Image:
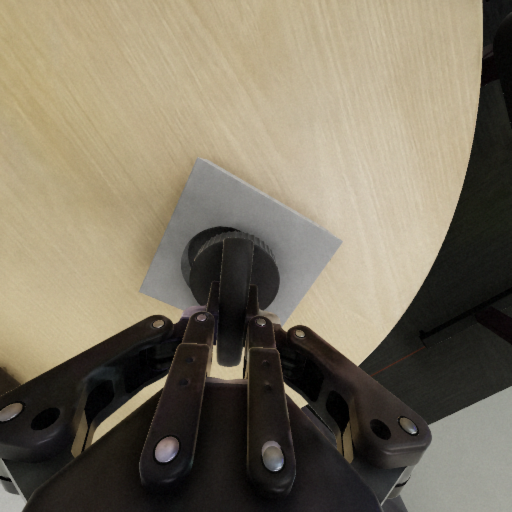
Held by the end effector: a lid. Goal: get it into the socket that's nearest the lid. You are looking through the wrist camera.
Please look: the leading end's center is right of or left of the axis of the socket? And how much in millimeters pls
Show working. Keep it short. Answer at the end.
Leading end at (236, 270), socket at (223, 267)
Gap along the axis ≈ 5.0 mm
Pushed straight in, it lands at (236, 268)
Its miss has a component of 12.7 px right
Scale that way ≈ 1.18 px/mm
Offset = 12.7 / 1.18 = 10.8 mm
Answer: 10.8 mm right
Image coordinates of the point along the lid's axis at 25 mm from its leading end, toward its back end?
(234, 286)
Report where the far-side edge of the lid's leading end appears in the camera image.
(230, 305)
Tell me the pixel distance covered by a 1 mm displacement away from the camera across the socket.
1.1
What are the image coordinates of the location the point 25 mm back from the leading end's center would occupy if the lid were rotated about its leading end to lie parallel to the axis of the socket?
(234, 285)
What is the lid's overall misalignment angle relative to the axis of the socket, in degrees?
2
